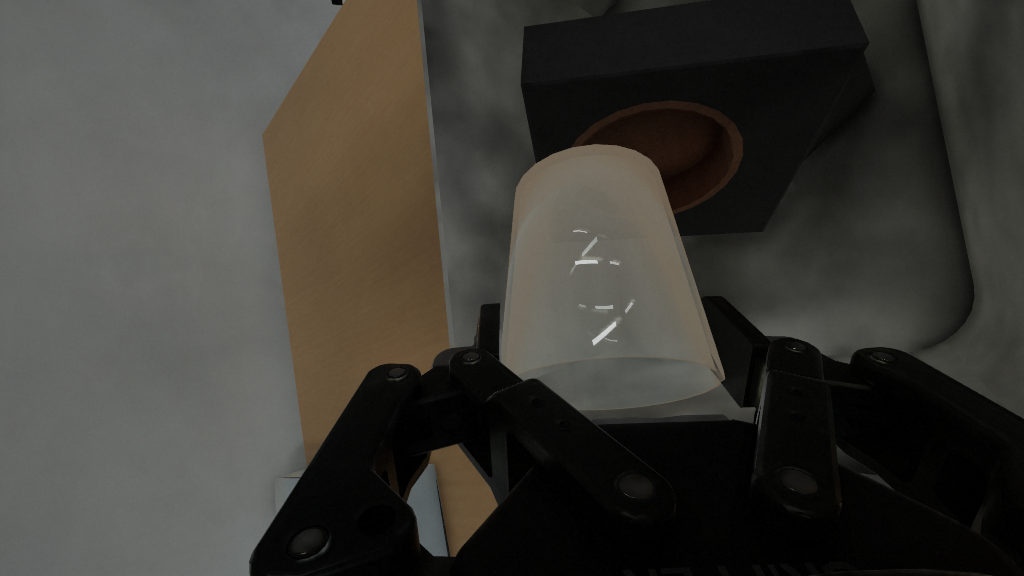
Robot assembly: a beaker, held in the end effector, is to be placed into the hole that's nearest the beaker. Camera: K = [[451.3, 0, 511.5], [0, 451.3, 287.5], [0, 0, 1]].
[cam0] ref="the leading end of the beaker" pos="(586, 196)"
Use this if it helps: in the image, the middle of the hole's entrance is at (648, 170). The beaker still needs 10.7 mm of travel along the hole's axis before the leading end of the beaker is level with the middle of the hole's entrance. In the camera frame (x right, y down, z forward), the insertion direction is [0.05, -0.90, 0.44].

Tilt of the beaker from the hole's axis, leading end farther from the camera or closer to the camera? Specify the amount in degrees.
1 degree closer

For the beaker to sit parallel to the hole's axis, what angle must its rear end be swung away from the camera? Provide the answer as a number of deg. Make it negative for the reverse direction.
-1

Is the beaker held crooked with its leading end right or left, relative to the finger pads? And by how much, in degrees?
1 degree right

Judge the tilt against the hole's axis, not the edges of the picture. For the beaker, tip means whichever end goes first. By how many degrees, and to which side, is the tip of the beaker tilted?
3° to the left

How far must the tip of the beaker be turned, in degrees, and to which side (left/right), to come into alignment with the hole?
3 degrees, right

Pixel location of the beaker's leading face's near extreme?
(578, 145)

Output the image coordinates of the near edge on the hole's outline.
(650, 109)

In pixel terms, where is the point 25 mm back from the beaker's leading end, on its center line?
(592, 248)

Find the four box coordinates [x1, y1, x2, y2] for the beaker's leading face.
[514, 143, 662, 236]

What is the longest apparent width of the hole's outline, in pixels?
167

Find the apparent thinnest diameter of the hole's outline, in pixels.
104

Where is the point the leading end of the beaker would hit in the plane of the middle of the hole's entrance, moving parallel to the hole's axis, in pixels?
(586, 176)
